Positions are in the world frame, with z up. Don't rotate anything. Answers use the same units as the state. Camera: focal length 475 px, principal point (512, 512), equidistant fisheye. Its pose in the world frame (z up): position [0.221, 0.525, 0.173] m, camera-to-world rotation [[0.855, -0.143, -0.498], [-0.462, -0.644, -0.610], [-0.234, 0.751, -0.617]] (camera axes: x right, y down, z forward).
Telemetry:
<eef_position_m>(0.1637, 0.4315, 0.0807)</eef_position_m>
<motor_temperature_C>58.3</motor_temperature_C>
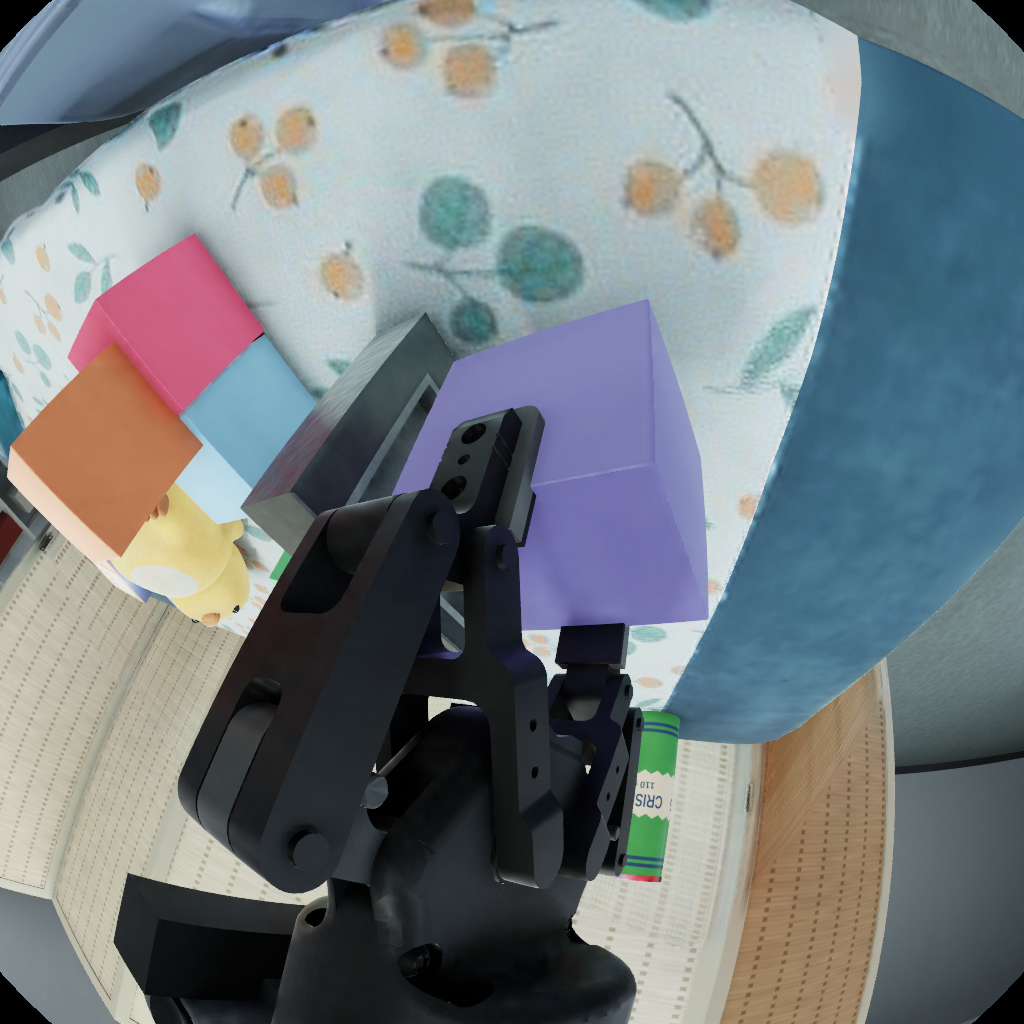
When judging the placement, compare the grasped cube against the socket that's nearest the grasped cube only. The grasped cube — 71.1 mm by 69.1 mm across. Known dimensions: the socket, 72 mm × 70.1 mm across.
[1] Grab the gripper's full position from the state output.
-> (0.1637, 0.4315, 0.0807)
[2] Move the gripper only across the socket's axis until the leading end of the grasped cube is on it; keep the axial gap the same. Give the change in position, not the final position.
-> (-0.0002, -0.0108, -0.0132)
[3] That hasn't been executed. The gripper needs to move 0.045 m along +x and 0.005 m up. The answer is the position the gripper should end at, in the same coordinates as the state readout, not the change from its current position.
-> (0.2087, 0.4315, 0.0857)
